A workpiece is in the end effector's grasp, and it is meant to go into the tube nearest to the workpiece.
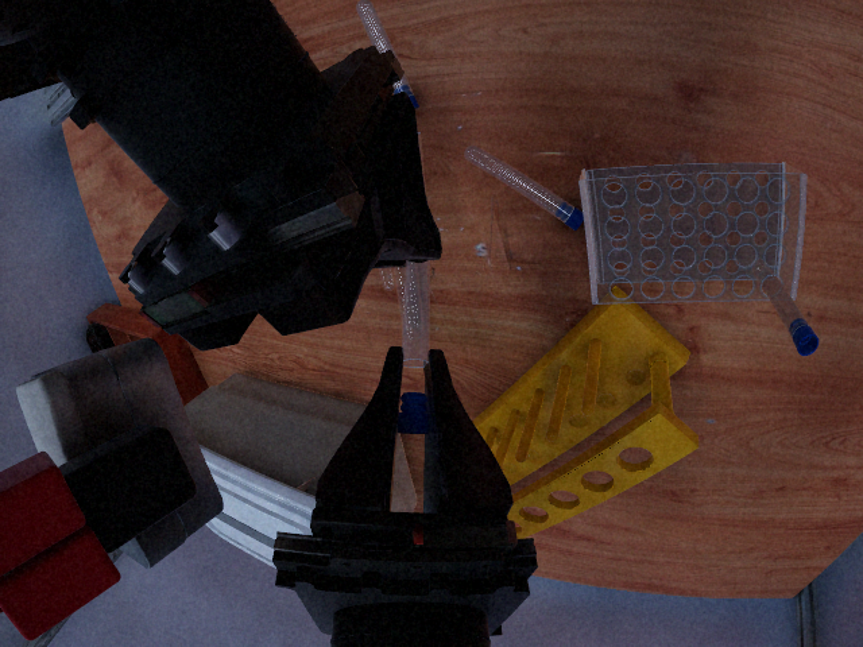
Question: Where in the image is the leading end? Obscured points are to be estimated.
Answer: [414, 393]
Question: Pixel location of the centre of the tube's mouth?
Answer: [415, 363]
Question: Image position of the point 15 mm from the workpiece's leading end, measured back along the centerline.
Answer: [412, 429]
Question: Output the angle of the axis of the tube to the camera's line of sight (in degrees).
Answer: 73 degrees
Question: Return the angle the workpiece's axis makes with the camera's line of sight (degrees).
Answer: 83 degrees
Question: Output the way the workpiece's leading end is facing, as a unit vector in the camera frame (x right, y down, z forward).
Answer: [0.02, -0.96, 0.29]
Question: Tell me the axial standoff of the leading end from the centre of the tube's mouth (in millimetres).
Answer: 12.7 mm
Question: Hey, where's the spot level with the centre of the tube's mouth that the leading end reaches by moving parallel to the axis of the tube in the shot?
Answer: [414, 364]
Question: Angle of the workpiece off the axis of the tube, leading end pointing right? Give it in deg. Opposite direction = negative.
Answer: +1
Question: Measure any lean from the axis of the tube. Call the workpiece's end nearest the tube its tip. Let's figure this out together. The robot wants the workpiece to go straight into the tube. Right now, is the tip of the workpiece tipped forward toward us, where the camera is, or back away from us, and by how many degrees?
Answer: Forward toward us, 6 degrees.
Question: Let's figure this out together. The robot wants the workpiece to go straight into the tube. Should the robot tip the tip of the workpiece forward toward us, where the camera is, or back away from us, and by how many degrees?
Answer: Back away from us, 6 degrees.
